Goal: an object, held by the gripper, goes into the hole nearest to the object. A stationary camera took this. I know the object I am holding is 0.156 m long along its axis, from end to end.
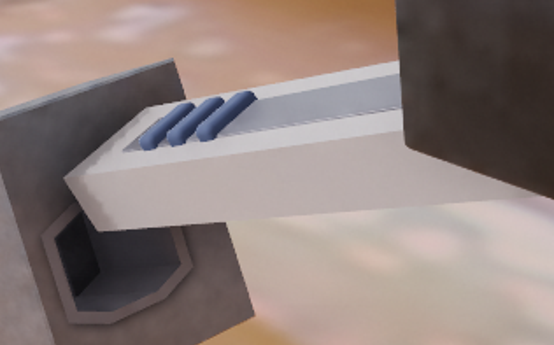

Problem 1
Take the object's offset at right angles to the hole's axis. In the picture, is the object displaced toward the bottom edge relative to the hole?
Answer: No

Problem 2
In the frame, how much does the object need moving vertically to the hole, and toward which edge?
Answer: 12.5 mm, toward the bottom edge

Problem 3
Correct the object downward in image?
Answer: Yes

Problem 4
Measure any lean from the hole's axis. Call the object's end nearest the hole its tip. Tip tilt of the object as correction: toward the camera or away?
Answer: As correction, the tip should be tilted 2° toward the camera.

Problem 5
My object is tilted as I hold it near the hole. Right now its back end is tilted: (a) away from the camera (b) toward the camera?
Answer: b

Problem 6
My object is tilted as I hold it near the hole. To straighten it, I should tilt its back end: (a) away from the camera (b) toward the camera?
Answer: a

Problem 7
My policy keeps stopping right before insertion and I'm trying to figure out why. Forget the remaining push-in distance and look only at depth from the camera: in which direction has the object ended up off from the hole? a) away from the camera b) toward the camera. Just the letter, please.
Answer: a

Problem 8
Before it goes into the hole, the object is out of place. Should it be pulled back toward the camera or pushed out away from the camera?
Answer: Pulled back

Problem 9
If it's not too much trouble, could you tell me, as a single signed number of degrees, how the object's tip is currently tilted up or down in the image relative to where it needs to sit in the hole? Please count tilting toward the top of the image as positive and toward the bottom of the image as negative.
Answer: +2°
